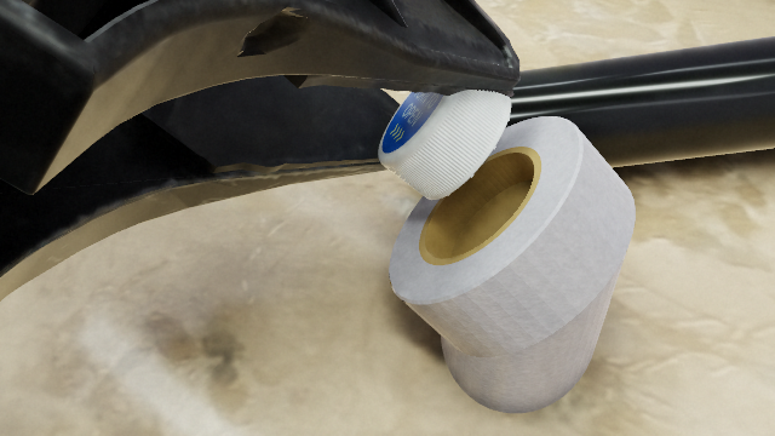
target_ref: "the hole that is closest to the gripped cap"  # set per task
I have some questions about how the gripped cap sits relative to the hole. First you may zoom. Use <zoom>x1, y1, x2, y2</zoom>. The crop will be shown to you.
<zoom>370, 20, 640, 290</zoom>
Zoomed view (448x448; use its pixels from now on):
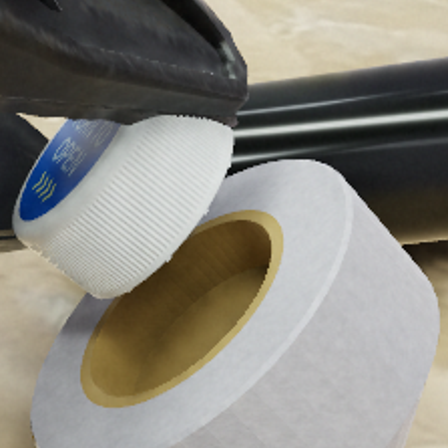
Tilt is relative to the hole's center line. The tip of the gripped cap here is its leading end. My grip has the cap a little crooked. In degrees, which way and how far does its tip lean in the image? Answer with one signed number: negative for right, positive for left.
-8°
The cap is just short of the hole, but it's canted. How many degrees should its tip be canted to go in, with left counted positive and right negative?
+8°
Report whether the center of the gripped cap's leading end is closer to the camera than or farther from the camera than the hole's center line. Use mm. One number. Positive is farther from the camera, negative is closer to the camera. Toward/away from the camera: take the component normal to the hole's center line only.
+9.2
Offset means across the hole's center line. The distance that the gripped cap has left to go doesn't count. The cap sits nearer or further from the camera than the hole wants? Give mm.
Further, 9.2 mm.
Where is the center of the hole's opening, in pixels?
(177, 306)
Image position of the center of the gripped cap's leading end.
(159, 210)
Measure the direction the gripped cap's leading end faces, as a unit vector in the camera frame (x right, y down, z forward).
[0.78, 0.54, 0.32]
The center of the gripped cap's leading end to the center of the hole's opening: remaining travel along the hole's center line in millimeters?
8.2 mm
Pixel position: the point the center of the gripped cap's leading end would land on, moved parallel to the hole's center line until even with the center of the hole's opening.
(195, 249)
